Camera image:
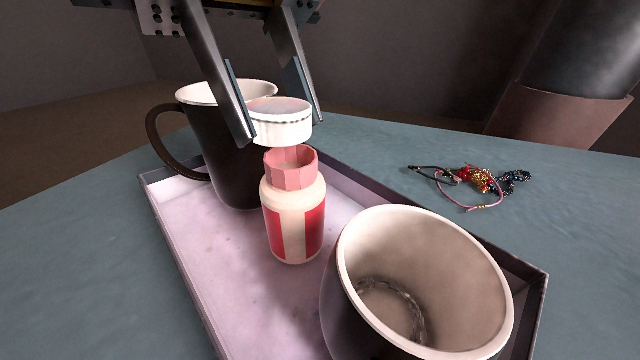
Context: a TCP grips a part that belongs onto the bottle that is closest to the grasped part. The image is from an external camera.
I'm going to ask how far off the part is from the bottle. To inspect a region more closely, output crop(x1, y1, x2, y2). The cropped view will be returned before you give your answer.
crop(240, 70, 360, 190)
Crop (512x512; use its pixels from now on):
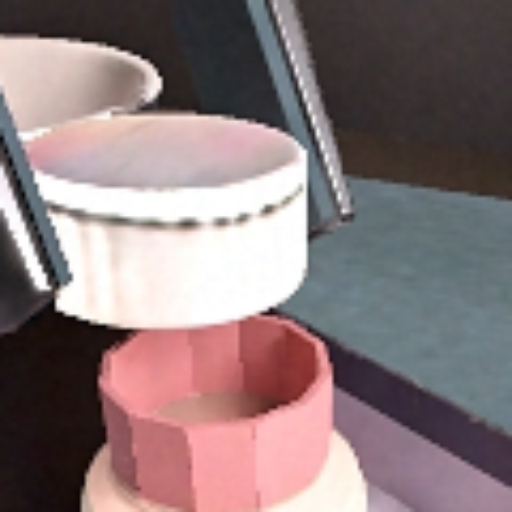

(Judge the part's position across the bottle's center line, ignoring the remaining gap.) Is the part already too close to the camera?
No

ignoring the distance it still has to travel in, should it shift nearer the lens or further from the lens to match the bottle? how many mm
nearer the lens, 11.3 mm

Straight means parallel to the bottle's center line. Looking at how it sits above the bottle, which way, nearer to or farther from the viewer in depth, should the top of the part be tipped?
Toward the viewer

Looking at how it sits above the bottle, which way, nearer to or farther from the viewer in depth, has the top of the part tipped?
Away from the viewer

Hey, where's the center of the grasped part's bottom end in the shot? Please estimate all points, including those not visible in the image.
(172, 273)

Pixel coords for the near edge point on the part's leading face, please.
(175, 332)

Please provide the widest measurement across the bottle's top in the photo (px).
232

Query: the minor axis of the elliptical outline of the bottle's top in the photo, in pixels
117

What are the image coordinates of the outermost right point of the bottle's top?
(329, 355)

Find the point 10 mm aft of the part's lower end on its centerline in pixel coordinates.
(167, 209)

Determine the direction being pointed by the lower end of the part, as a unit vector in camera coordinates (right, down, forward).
[-0.03, 0.82, 0.58]

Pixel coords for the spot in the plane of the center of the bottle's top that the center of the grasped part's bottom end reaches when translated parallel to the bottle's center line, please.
(178, 330)

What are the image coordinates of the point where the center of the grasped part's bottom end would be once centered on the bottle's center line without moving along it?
(211, 304)

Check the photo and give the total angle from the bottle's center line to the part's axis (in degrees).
2
